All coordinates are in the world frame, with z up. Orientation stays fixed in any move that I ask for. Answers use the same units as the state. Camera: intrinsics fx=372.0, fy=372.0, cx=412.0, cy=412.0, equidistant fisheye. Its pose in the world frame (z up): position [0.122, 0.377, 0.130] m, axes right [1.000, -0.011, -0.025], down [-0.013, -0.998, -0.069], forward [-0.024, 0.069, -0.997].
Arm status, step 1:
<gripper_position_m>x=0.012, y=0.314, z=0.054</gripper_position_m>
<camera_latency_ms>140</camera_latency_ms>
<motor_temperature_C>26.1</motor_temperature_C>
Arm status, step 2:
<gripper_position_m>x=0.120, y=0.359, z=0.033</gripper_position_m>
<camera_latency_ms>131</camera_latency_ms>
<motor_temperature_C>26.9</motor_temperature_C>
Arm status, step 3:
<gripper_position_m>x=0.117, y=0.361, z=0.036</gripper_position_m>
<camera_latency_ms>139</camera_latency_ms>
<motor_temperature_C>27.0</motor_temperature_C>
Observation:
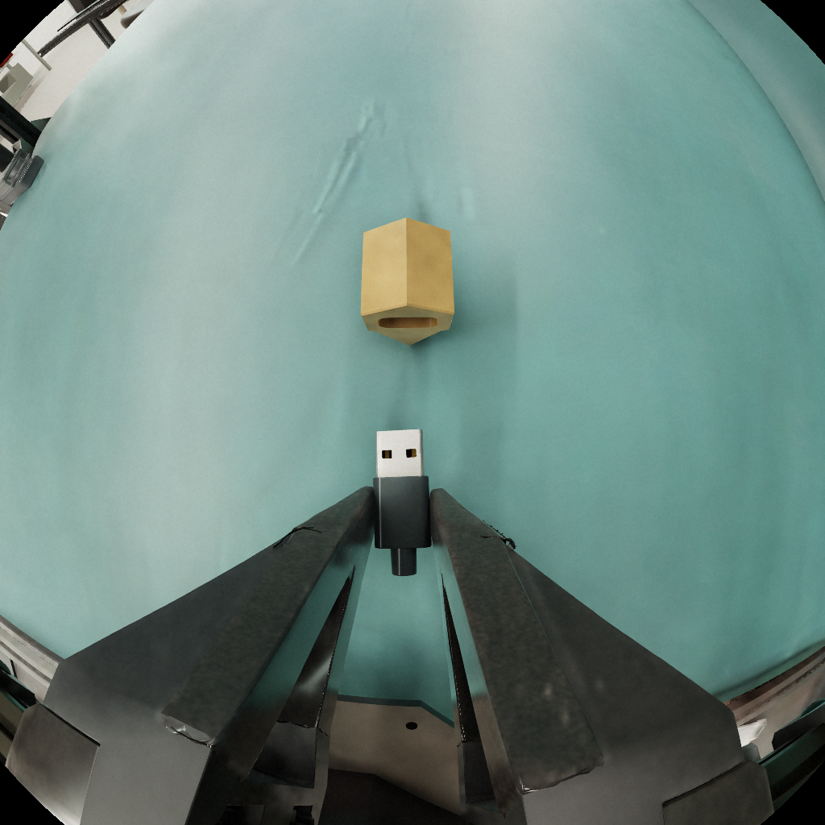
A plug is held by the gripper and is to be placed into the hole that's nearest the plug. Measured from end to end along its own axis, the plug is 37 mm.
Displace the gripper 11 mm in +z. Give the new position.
x=0.117, y=0.361, z=0.047
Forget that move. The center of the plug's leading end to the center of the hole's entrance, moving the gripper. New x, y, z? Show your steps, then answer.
Now at x=0.117, y=0.361, z=0.036
Move by x=0.002, y=0.031, z=-0.005
x: 0.117 + 0.002 = 0.119
y: 0.361 + 0.031 = 0.392
z: 0.036 - 0.005 = 0.031
Answer: x=0.119, y=0.392, z=0.031
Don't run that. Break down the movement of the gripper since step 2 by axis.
x=-0.003, y=0.002, z=0.003
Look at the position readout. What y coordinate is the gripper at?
0.361 m
